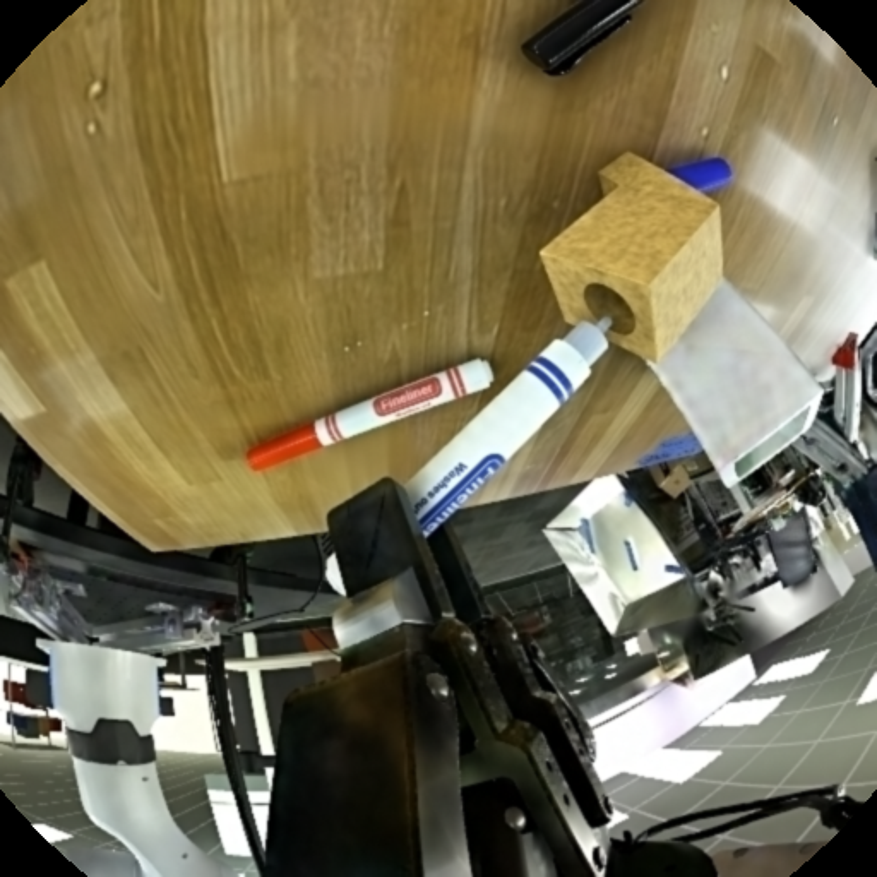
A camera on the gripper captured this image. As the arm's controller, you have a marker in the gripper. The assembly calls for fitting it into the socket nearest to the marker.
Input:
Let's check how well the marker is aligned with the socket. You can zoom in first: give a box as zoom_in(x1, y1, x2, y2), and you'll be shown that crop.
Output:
zoom_in(470, 230, 700, 460)
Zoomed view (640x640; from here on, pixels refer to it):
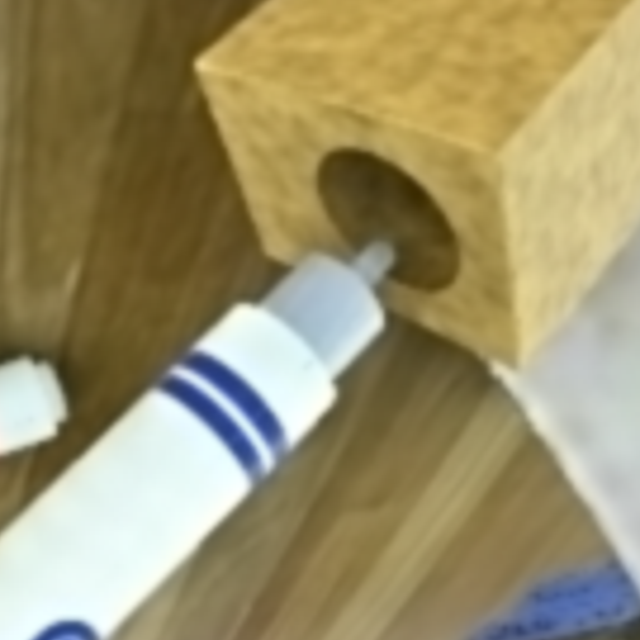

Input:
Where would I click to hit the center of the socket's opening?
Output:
(386, 221)

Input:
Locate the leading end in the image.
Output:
(388, 246)

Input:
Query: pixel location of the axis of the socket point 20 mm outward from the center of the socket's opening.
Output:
(273, 339)

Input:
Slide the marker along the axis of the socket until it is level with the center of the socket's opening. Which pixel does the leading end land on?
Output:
(399, 234)

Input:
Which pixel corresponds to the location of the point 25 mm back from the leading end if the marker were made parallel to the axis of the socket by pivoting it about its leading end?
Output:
(242, 400)

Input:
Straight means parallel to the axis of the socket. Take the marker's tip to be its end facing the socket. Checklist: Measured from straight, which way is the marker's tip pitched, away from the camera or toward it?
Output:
The tip is pitched 3.7° toward the camera.

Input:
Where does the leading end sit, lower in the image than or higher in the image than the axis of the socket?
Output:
Lower
